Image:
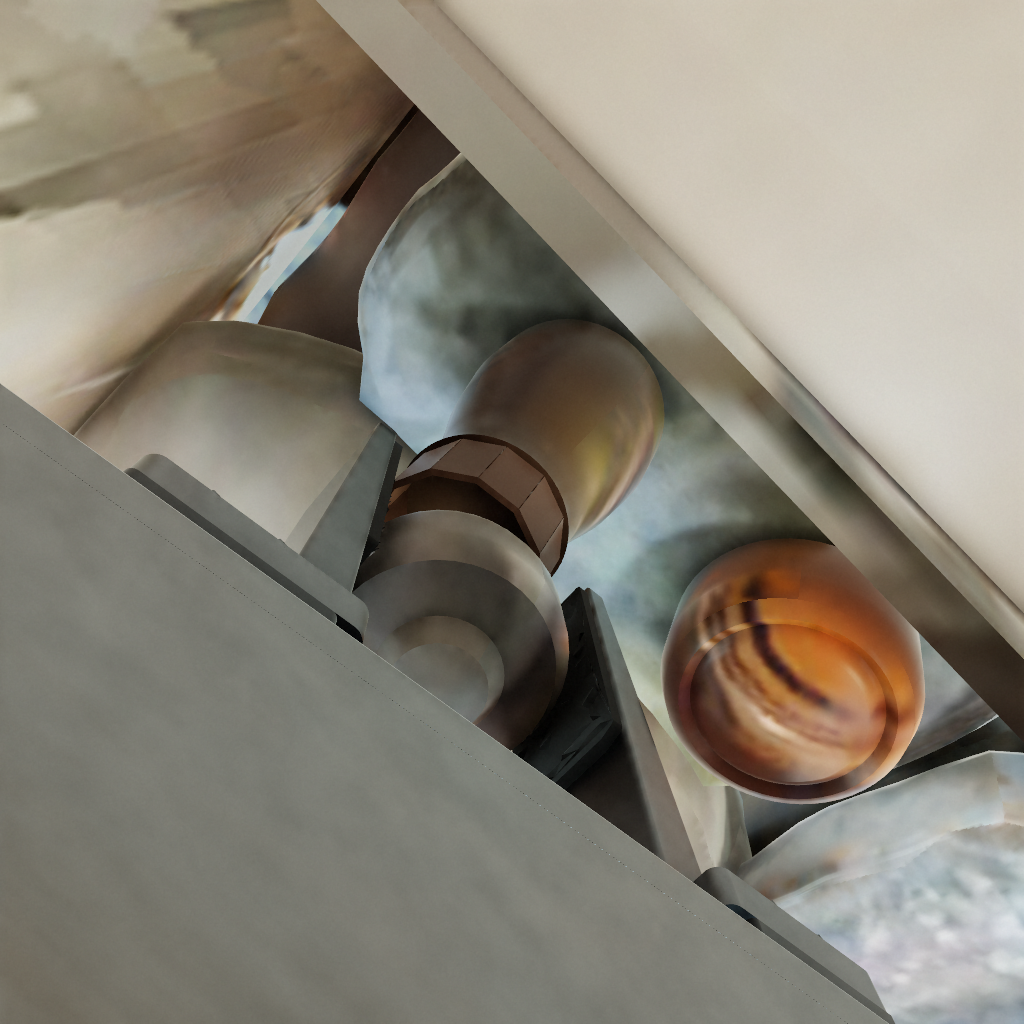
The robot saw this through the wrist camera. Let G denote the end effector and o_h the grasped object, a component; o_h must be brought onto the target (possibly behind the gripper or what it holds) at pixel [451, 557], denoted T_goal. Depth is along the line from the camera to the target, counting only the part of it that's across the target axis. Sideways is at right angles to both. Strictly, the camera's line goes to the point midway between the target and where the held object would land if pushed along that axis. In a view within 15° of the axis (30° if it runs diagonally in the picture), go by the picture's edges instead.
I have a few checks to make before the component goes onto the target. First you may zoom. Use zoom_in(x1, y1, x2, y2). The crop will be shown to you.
zoom_in(290, 400, 690, 800)
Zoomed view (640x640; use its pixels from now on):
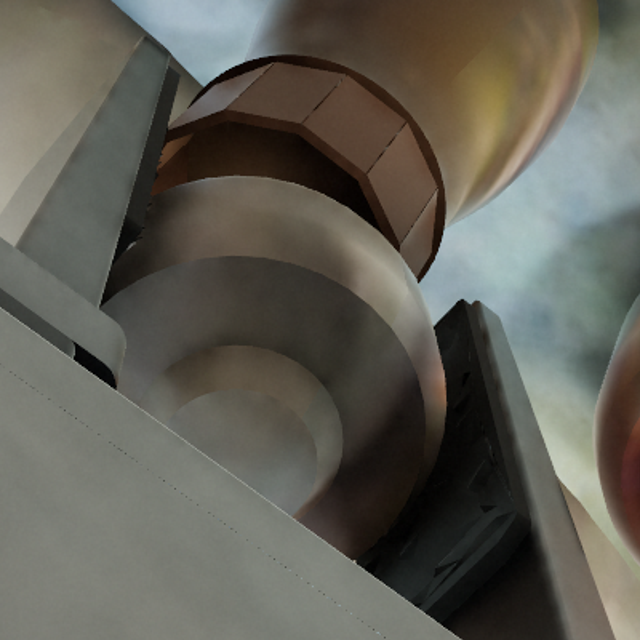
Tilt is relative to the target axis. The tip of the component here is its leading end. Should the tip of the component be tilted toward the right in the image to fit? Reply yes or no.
yes
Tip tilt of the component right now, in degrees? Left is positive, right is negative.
+13°
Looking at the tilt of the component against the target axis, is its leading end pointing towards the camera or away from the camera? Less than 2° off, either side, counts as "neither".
away
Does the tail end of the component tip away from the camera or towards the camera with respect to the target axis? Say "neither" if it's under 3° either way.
towards
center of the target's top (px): [257, 251]
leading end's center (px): [241, 350]
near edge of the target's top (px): [338, 148]
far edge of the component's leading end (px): [143, 490]
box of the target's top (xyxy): [122, 112, 399, 381]
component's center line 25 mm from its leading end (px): [235, 458]
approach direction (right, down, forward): [0.30, -0.39, 0.87]
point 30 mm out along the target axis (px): [156, 373]
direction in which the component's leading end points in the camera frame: [-0.05, -0.31, 0.95]
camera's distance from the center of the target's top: 19.3 cm
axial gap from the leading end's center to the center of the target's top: 20.2 mm
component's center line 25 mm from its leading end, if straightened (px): [146, 475]
